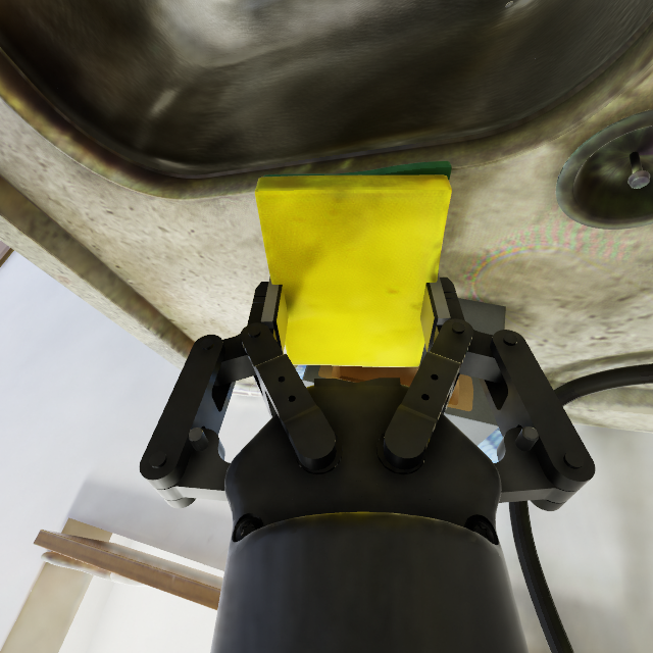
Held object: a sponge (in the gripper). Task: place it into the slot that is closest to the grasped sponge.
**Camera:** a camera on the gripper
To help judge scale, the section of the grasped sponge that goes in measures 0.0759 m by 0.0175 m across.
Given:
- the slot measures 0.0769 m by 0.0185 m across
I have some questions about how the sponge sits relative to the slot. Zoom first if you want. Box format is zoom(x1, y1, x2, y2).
zoom(150, 100, 520, 470)
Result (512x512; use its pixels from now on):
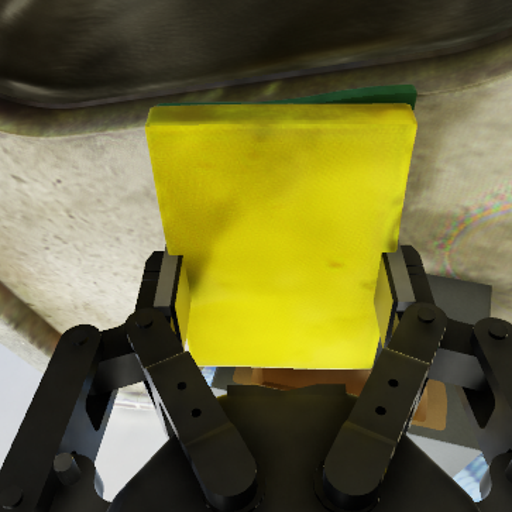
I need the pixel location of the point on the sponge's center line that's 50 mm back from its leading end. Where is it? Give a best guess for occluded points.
[280, 267]
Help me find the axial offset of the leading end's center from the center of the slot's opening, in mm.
16.7 mm
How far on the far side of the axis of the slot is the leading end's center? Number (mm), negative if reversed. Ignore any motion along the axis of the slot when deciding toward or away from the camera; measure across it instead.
+2.9
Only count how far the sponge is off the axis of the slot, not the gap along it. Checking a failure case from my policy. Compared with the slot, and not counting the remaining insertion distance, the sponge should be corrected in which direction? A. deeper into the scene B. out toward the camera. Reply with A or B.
B
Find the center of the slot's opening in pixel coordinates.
[338, 384]
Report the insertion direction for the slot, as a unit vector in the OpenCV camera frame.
[0.06, 0.50, 0.86]
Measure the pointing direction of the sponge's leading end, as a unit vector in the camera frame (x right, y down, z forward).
[0.05, 0.68, 0.73]
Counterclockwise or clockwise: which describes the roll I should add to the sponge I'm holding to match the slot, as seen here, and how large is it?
Clockwise, 13°.
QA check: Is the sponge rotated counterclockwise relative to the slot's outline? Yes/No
Yes
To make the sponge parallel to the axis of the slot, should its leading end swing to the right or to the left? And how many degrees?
left, 1°
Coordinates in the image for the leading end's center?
[280, 355]
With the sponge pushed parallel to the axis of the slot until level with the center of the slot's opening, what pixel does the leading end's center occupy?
[280, 371]
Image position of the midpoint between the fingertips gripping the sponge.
[280, 253]
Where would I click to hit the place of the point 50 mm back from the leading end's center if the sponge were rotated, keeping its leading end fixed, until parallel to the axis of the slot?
[279, 291]
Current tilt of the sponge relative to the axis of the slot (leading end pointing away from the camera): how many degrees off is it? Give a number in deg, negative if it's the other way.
-13
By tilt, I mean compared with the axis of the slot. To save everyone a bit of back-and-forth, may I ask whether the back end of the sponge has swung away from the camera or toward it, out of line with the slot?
Away
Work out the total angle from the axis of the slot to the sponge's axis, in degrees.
13°
